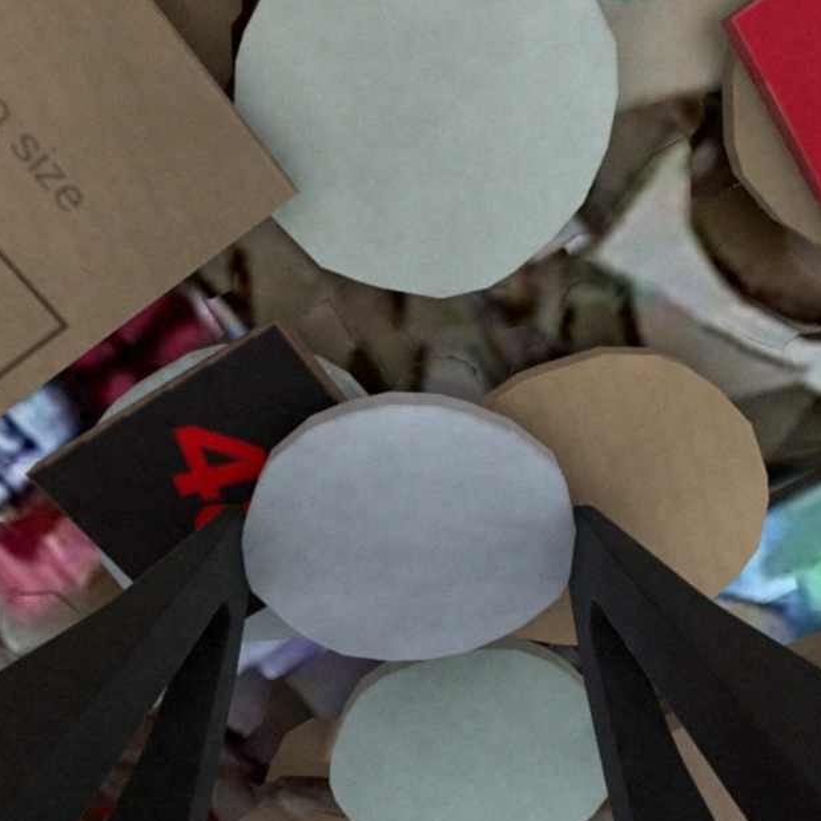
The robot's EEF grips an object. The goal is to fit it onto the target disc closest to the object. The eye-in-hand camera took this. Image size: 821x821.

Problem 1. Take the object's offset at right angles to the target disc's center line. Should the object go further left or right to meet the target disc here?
right
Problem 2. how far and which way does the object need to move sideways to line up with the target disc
31 mm right
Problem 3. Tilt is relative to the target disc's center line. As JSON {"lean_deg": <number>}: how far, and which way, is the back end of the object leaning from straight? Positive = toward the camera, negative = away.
{"lean_deg": -7}
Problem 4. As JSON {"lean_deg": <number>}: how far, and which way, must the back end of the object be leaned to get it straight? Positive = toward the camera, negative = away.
{"lean_deg": 7}
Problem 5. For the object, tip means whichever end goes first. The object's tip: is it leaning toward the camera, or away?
toward
